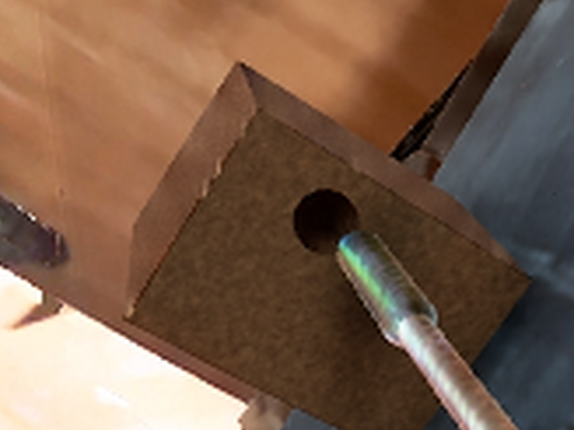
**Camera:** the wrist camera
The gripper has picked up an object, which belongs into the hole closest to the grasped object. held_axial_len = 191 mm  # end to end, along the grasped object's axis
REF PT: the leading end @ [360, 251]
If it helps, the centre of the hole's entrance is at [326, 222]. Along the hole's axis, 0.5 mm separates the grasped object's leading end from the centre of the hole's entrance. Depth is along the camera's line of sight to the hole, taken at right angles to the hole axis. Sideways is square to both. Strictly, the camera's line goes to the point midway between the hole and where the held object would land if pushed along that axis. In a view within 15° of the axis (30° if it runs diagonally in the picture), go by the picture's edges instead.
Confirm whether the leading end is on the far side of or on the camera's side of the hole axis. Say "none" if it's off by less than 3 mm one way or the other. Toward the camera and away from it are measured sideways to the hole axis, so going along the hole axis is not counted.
Far side

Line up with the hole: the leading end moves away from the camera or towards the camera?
Towards

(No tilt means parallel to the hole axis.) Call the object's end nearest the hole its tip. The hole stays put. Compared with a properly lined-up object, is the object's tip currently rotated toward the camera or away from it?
The tip is rotated 3° toward the camera.

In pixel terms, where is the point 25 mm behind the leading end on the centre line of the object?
[399, 308]

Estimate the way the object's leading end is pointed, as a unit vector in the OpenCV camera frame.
[-0.31, -0.38, 0.87]

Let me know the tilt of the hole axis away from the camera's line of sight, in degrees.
21

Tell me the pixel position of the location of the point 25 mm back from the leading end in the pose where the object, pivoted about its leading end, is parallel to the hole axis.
[390, 305]

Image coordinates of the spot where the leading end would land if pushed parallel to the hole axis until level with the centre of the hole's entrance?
[359, 250]
